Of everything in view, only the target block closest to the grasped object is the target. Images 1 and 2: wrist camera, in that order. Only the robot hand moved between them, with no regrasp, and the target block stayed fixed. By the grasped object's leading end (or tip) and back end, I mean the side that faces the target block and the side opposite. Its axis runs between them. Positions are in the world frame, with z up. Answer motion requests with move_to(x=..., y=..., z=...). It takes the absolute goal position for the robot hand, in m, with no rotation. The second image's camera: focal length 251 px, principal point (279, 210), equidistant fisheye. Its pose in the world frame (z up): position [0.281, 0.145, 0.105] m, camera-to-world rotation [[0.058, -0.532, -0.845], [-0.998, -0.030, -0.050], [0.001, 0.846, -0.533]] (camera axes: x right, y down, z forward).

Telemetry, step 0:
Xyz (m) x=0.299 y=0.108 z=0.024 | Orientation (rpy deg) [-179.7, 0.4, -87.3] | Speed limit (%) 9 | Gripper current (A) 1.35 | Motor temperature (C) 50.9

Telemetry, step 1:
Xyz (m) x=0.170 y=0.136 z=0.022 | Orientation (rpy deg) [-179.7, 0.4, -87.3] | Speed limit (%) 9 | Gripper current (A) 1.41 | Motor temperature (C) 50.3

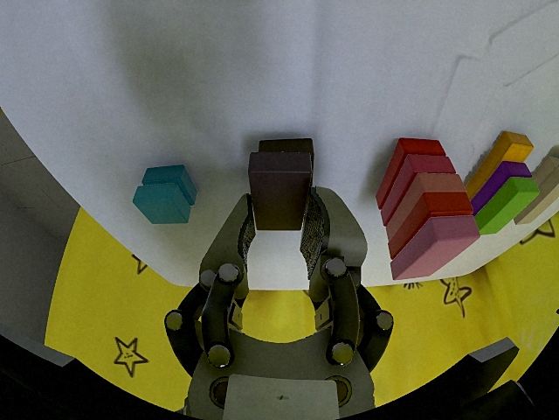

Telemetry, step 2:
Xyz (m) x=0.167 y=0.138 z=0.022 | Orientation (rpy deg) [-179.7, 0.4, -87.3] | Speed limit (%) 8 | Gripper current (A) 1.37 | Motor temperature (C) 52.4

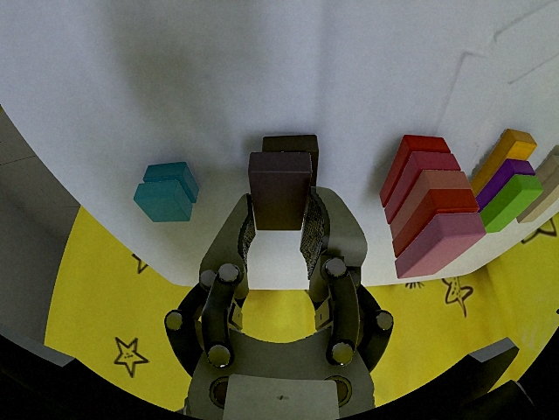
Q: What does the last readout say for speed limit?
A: 8%

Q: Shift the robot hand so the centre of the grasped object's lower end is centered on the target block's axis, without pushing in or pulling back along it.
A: move_to(x=0.163, y=0.130, z=0.022)
